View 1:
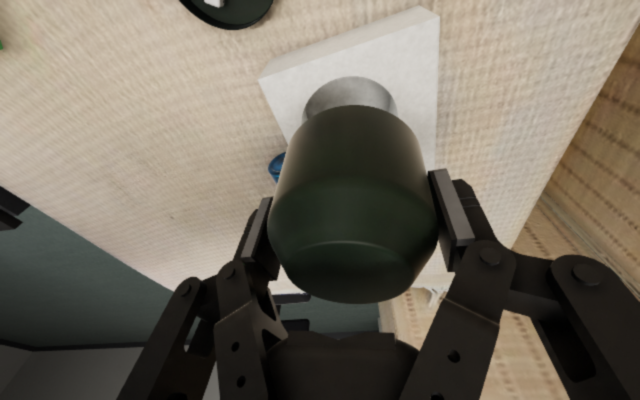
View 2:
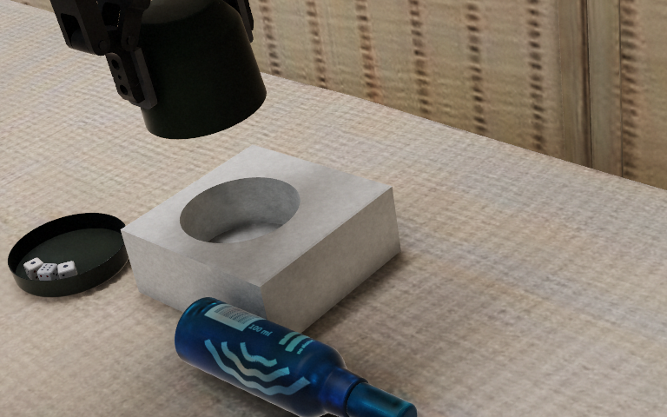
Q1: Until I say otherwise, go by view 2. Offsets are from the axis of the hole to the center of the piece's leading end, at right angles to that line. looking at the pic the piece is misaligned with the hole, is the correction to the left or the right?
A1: to the right

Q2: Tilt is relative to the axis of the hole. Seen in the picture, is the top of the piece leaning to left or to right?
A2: left

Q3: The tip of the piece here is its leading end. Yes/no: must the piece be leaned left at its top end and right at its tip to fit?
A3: no

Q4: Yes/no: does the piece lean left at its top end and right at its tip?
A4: yes

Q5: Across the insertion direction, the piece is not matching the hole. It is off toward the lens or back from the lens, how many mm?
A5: Back from the lens, 9 mm.

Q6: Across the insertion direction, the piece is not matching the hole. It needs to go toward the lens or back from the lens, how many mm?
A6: Toward the lens, 9 mm.
